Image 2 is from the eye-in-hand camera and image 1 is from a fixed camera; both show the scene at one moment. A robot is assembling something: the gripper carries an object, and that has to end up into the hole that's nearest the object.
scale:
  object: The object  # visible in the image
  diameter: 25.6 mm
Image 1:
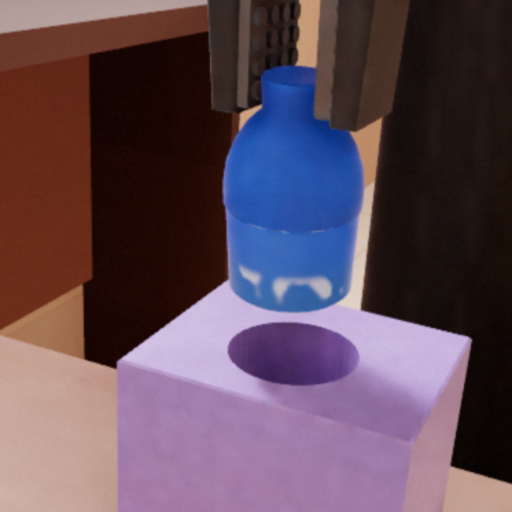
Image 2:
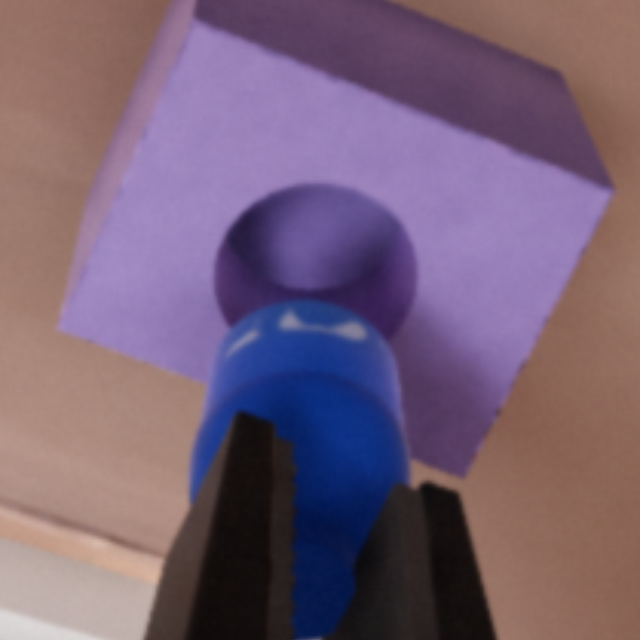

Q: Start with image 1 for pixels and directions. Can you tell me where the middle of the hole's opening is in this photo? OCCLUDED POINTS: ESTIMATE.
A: (293, 351)
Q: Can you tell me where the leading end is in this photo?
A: (290, 284)
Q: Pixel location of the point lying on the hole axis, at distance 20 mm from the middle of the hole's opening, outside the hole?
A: (301, 262)
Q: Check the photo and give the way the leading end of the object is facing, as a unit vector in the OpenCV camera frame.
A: [-0.06, 0.88, 0.48]
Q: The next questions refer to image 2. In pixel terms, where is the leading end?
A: (303, 377)
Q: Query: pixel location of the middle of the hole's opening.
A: (316, 277)
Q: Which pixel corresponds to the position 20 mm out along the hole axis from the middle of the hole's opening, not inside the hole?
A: (320, 348)
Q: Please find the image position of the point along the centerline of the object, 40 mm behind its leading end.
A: (295, 591)
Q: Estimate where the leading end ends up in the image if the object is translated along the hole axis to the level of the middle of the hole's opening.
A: (301, 314)
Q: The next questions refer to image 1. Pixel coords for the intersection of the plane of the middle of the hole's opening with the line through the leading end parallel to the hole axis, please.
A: (284, 363)
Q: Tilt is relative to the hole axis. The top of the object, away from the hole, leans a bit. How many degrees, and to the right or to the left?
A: 2.1° to the left
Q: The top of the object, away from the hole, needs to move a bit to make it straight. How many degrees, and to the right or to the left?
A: 2.1° to the right
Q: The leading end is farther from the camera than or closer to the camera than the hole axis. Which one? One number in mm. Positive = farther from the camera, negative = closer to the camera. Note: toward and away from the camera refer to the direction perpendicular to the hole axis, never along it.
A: -5.4
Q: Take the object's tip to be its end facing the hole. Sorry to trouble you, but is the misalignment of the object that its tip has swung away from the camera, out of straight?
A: Yes
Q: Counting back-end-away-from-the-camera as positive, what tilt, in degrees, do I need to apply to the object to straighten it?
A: 5.4 degrees
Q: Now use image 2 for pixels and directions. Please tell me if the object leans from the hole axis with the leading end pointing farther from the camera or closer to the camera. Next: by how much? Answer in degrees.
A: closer, 5.2°
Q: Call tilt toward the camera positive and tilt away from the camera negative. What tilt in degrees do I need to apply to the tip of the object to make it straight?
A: -5.2°
